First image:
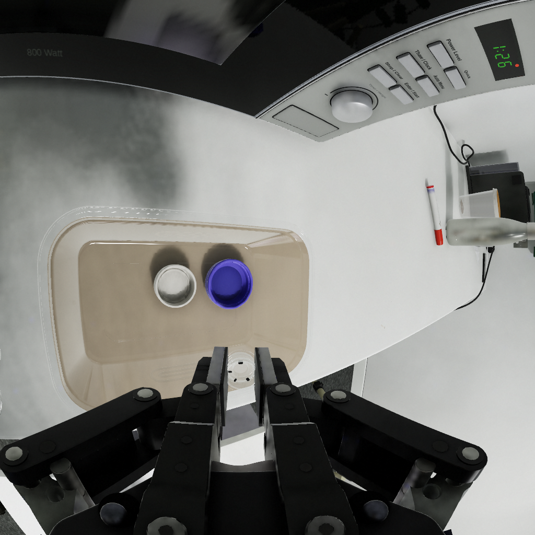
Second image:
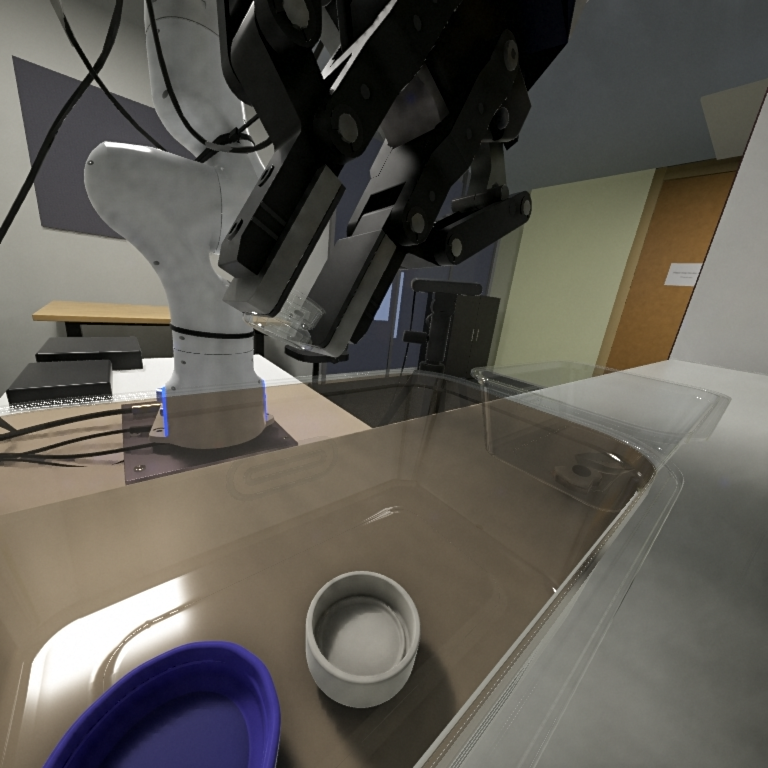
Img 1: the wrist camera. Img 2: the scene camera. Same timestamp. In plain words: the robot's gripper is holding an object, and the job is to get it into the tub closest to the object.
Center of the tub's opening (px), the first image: [202, 316]
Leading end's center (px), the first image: [240, 365]
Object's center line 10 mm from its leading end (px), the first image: [241, 374]
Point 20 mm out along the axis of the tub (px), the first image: [217, 324]
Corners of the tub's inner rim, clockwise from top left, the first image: [49, 215], [310, 231], [306, 369], [71, 419]
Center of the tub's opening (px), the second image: [352, 440]
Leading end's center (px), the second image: [276, 337]
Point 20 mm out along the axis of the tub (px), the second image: [359, 364]
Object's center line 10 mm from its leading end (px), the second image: [292, 304]
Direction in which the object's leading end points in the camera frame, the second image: [-0.41, 0.91, -0.07]
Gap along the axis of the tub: 22 mm
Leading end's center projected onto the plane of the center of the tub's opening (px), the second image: [275, 415]
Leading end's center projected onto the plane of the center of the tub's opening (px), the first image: [221, 352]

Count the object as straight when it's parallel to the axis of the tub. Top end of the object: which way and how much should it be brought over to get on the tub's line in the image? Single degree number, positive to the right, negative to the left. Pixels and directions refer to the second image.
-22°

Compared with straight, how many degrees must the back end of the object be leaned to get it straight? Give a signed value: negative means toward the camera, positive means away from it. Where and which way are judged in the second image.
-16°

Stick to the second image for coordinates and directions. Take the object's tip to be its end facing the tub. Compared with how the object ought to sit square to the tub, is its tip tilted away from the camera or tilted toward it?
Toward it

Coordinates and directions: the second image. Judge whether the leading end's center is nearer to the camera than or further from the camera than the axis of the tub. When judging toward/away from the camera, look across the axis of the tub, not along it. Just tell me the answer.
Further

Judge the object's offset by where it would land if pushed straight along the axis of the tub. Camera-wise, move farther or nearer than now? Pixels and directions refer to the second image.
Nearer

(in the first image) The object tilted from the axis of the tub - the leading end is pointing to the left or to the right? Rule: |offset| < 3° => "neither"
Right

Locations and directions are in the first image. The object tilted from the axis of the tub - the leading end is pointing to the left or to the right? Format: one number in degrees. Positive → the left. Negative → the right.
-26
